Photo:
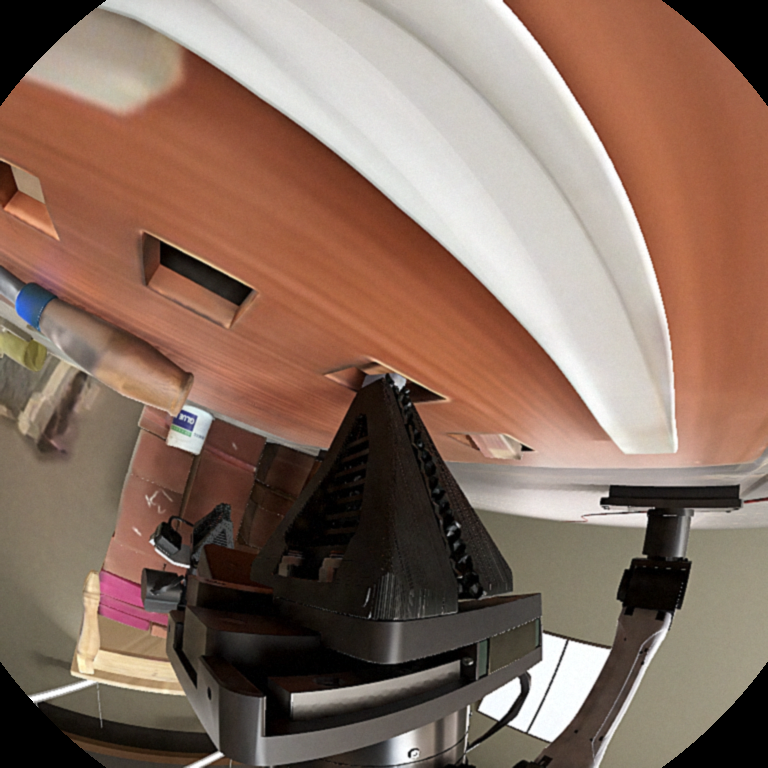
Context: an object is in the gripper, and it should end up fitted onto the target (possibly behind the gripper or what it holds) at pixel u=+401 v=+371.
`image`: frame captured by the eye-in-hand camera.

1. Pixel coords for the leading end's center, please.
(386, 376)

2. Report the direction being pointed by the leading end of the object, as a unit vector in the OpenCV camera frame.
[0.32, -0.91, 0.25]

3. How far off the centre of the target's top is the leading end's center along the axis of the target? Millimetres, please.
3.7 mm

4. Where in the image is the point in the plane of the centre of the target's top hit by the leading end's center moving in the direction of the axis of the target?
(388, 367)

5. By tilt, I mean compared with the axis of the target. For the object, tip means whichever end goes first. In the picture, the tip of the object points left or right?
right

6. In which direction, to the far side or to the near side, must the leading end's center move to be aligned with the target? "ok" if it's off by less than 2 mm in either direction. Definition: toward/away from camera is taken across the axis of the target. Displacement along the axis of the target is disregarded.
ok

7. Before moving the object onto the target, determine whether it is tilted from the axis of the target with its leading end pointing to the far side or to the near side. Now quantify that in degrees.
4° to the near side

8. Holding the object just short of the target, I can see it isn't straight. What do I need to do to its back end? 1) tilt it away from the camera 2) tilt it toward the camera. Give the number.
2

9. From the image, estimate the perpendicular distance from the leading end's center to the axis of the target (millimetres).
4.8
